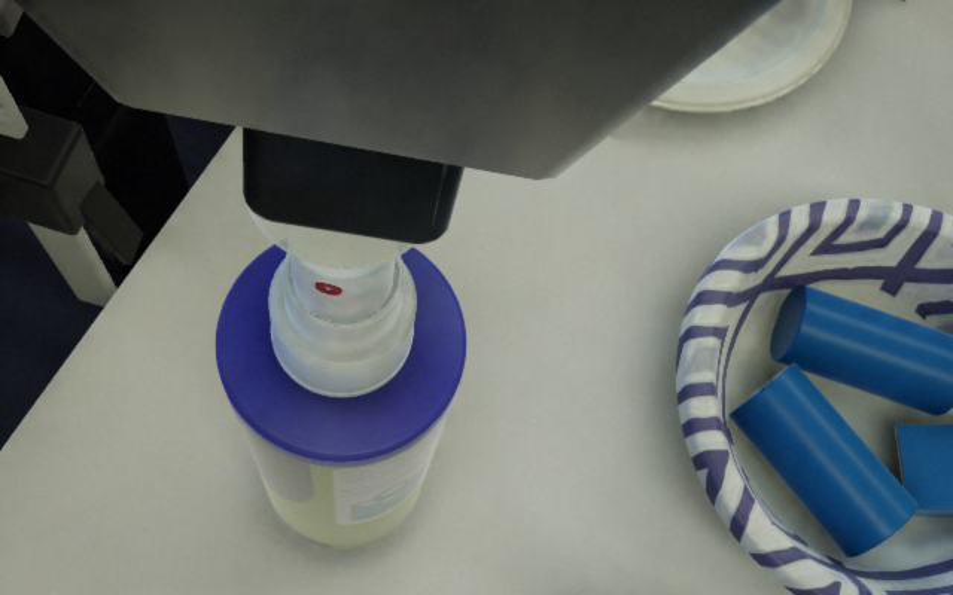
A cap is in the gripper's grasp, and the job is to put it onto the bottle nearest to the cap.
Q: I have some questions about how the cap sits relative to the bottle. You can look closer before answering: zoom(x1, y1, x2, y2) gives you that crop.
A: zoom(180, 30, 560, 410)
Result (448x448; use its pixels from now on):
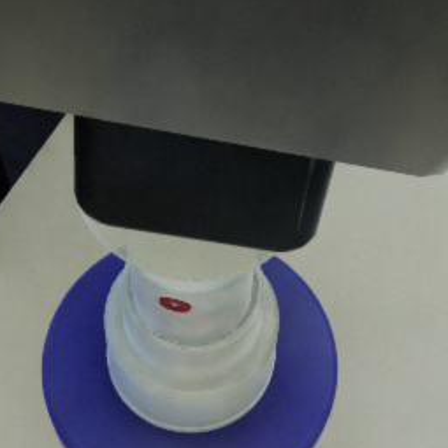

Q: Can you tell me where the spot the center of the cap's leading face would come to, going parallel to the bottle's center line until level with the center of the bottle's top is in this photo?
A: [190, 276]

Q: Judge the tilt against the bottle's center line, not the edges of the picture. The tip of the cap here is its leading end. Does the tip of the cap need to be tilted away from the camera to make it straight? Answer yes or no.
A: yes

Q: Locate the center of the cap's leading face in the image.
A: [189, 189]

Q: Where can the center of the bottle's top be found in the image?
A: [191, 233]

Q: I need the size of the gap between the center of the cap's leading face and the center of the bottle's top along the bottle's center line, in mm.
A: 25 mm

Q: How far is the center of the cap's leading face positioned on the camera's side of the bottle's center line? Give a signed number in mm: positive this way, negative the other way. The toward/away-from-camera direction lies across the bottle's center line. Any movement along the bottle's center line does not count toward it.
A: 6

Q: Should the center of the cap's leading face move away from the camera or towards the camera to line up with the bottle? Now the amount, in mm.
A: Away, 6 mm

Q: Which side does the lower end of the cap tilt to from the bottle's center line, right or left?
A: Left

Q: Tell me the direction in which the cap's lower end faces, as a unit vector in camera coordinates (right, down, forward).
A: [-0.22, 0.51, 0.83]

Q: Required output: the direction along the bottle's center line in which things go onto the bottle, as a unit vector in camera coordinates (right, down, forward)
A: [-0.12, 0.36, 0.92]

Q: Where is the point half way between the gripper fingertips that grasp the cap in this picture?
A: [207, 106]
